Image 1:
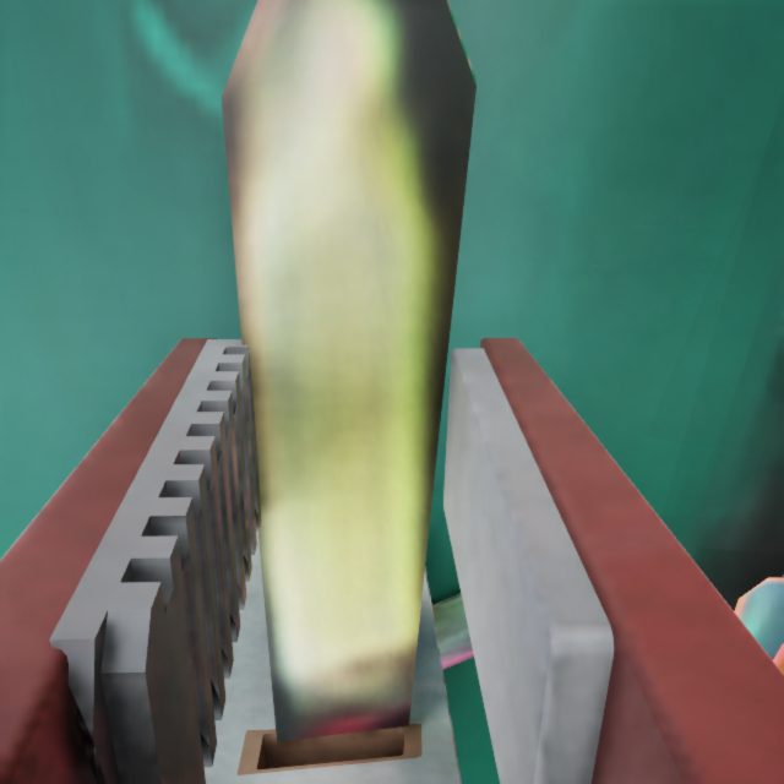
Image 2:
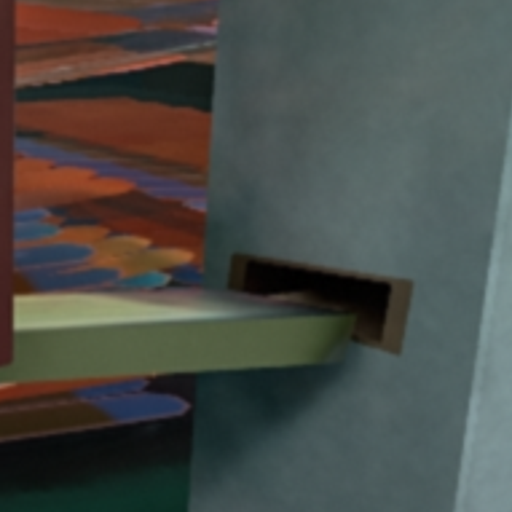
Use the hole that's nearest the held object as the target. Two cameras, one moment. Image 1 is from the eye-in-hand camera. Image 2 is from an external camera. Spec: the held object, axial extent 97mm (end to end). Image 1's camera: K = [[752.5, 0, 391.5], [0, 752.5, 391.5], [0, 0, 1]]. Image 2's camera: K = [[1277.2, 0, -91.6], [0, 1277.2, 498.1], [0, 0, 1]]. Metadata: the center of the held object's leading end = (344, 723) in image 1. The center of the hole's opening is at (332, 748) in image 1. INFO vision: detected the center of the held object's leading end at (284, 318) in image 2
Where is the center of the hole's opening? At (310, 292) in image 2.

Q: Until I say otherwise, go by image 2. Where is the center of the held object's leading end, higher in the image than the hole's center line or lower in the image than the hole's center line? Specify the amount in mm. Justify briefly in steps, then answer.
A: Leading end at (284, 318), hole at (310, 292)
Gap along the axis ≈ 1.5 mm
Pushed straight in, it lands at (296, 316)
Its miss has a component of 21.0 px down in the image
Scale that way ≈ 10.42 px/mm
Offset = 21.0 / 10.42 = 2.0 mm
Answer: 2.0 mm lower
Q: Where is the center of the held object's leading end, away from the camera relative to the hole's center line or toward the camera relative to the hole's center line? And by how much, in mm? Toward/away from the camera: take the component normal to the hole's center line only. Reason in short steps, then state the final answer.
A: Image 2: leading end at (284, 318), hole at (310, 292)
Image 1: leading end at (344, 723), hole at (332, 748)
Let g be the gap along the axis, d the offset away from image 2's camera, and s the offset downward in image 2
s ≈ 2.0 mm
In image 2 it looks 2.7 mm out along the axis: 0.74 g + 0.67 d - 0.01 s = 2.7
In image 1 it looks 1.7 mm across the axis (right is positive): 0.96 d - 0.29 s = 1.7
Solving: g = 1.5 mm, d = 2.4 mm
Answer: 2.4 mm away
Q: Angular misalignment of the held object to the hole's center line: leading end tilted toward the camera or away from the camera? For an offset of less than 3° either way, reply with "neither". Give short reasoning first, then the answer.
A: If it were straight, the held object would be seen about 49° from end-on
It's seen about 48° from end-on
Its back end leans 49 - 48 = 1° toward the camera, so its leading end points away from the camera
Answer: neither
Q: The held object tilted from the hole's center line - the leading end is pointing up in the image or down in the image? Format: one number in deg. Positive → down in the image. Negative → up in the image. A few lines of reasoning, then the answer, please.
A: Leading end at (284, 318)
20 mm back along its center line: (114, 325)
If it were straight, that would be at (112, 346)
The difference has a component of 20.5 px up in the image
At about 11.12 px/mm, that's 20.5 / 11.12 = 1.8 mm
Its back end leans asin(1.8 / 20) = 5° that way, so its leading end points down in the image
Answer: 5
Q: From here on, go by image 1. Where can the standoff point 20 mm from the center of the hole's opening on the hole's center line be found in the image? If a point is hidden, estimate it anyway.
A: (331, 635)
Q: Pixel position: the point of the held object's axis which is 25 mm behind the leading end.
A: (344, 593)
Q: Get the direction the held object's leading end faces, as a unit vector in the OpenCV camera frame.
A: [-0.03, 0.85, 0.53]
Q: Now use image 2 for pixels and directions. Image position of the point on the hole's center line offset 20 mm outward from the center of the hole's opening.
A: (137, 320)
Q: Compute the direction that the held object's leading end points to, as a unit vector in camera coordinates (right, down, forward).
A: [0.90, -0.09, 0.43]
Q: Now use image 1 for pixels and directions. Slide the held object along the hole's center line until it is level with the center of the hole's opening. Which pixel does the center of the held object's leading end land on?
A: (344, 731)
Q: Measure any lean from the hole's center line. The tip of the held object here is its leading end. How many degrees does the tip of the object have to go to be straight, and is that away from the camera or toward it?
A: 6°, toward the camera
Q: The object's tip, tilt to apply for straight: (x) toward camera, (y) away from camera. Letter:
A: x
